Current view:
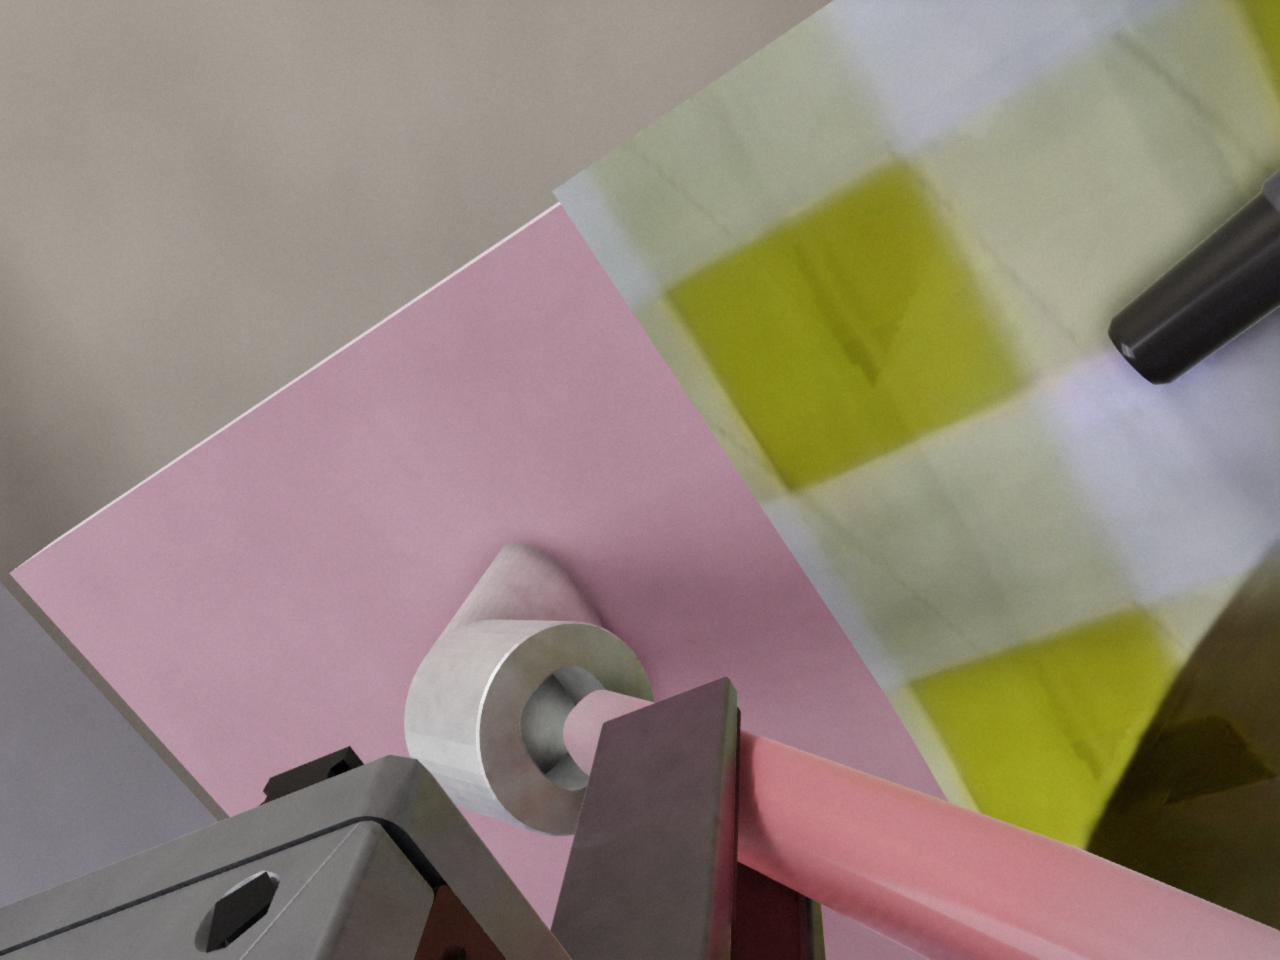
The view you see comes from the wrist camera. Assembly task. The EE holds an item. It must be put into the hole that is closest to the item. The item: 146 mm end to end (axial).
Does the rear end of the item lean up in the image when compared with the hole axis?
no
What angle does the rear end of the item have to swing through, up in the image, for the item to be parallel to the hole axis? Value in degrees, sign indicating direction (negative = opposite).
7
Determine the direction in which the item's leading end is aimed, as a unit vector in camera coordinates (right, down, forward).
[-0.55, -0.03, 0.84]
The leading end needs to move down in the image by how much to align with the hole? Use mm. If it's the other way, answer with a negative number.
-0.1
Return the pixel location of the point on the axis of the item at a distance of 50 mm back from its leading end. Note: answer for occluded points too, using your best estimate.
[769, 806]
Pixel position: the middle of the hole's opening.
[572, 727]
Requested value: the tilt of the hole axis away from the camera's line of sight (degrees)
32°
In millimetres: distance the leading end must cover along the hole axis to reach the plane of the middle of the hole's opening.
6.1 mm
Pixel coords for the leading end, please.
[596, 732]
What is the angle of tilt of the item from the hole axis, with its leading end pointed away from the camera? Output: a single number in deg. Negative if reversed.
0
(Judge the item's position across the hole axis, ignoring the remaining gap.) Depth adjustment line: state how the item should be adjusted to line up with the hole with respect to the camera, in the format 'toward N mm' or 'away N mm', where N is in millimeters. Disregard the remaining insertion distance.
toward 1.6 mm
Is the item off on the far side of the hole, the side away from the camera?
Yes
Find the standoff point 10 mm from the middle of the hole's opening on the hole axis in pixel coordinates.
[601, 732]
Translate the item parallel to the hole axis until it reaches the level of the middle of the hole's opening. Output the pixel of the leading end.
[579, 729]
